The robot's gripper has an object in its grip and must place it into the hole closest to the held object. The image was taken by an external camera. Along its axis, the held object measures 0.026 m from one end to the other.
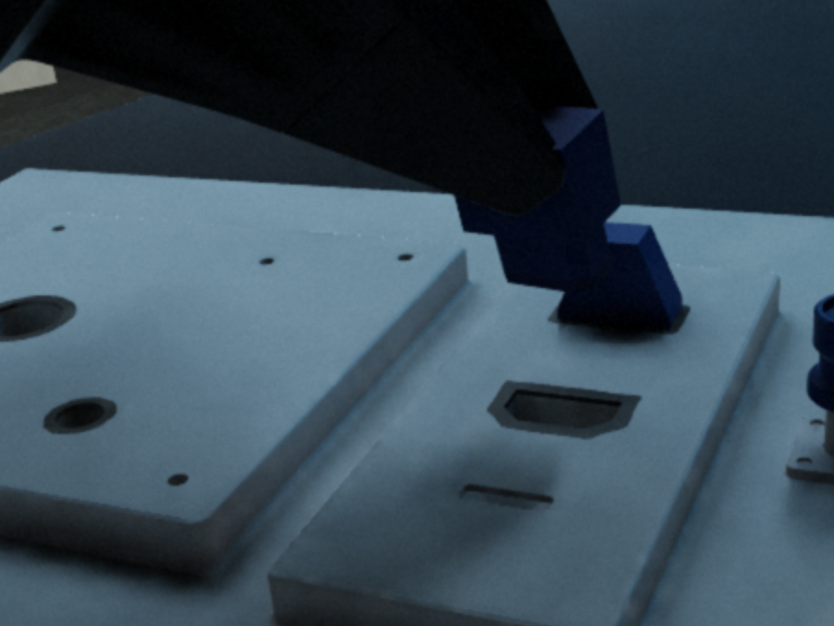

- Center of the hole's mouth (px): [560, 409]
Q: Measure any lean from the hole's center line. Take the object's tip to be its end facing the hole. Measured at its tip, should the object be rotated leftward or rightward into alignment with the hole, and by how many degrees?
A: Leftward, 8°
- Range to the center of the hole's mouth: 22.6 cm
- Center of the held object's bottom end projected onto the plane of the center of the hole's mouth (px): [560, 409]
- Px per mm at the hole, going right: 6.2
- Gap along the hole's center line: 24 mm
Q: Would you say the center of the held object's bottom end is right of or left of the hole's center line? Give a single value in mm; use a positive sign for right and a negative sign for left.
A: 0
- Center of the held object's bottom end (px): [554, 274]
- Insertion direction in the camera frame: [0.10, 0.88, 0.47]
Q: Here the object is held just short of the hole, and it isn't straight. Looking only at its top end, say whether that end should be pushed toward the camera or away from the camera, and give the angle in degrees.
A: Away from the camera, 7°
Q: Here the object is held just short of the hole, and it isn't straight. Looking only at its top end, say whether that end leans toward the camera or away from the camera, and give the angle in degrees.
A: Toward the camera, 7°
